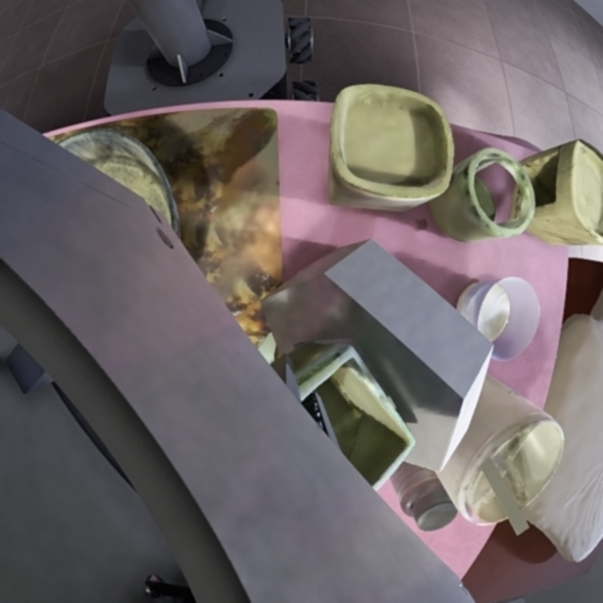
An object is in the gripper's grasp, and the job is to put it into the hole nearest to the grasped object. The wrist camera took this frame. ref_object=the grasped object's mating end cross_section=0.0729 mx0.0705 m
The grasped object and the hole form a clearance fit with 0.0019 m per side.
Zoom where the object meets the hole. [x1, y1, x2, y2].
[240, 220, 510, 490]
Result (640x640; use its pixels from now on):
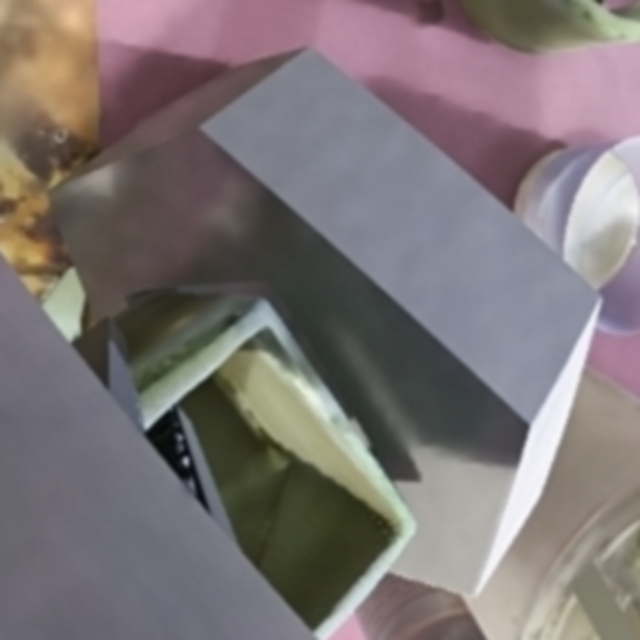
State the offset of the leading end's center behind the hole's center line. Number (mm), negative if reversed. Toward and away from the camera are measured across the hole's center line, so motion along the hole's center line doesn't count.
-20.8
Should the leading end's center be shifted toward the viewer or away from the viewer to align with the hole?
away
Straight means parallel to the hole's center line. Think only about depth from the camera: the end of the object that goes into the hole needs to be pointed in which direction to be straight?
Away from the camera
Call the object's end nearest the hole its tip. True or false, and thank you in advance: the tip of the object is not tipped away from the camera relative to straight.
True
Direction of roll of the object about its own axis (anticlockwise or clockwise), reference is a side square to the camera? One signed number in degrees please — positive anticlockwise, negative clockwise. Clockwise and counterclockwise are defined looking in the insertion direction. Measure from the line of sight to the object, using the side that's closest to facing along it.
-27
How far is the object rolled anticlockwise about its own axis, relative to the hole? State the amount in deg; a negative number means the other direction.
+3
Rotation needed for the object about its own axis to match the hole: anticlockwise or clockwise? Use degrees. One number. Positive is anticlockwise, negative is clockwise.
-3
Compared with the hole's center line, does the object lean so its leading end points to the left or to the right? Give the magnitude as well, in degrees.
right, 3°
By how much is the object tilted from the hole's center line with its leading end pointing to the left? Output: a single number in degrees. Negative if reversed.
-3
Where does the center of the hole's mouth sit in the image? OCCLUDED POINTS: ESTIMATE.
(254, 398)
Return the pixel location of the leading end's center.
(275, 400)
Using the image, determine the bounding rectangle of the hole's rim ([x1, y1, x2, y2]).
[117, 279, 413, 517]
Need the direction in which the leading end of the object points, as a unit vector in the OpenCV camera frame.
[0.75, -0.57, 0.33]
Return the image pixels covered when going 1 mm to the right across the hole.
3.7
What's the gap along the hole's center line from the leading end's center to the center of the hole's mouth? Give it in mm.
5.7 mm
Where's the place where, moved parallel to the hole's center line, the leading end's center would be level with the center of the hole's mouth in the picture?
(290, 384)
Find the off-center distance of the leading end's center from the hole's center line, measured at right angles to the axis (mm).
21.2 mm
